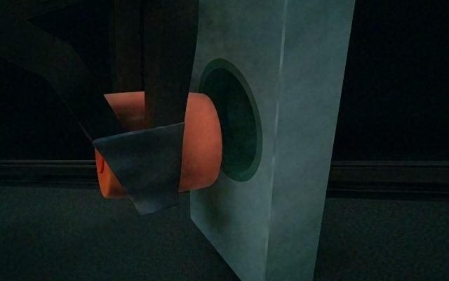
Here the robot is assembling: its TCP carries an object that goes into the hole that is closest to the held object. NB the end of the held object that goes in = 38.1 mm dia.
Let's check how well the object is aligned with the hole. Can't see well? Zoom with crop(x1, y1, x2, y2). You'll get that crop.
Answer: crop(140, 0, 350, 210)
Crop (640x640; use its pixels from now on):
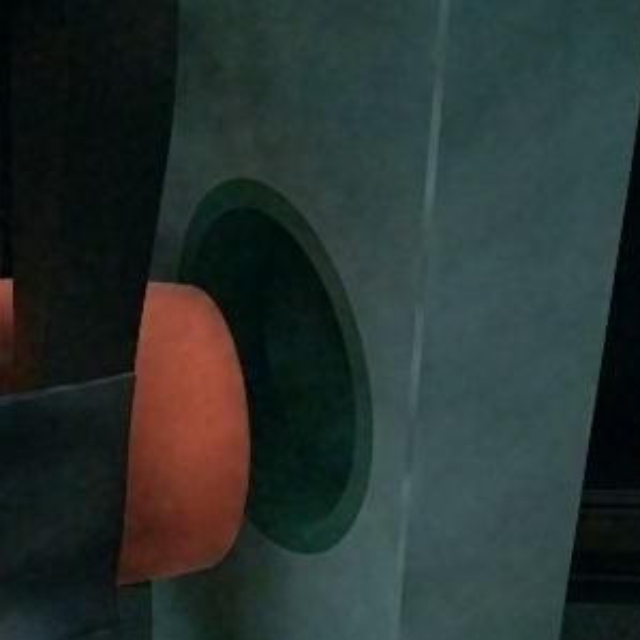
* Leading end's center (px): (196, 426)
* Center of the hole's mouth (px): (263, 370)
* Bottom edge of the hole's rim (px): (302, 528)
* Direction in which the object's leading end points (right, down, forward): [0.92, -0.06, 0.39]
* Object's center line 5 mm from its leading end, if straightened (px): (162, 435)
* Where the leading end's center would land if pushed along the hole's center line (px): (252, 412)
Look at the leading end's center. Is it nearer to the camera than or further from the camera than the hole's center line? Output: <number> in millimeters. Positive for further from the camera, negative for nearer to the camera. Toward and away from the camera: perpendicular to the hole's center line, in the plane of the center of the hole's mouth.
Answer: 5.9
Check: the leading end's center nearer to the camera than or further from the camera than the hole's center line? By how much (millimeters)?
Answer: 5.9 mm further
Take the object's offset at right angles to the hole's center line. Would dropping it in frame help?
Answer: No
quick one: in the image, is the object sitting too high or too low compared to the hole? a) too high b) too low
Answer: b
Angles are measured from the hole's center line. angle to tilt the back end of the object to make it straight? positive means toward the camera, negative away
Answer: +3.8°
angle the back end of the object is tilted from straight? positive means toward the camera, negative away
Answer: -3.8°
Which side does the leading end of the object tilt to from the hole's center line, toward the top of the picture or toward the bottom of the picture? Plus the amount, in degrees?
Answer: 9.8 deg down
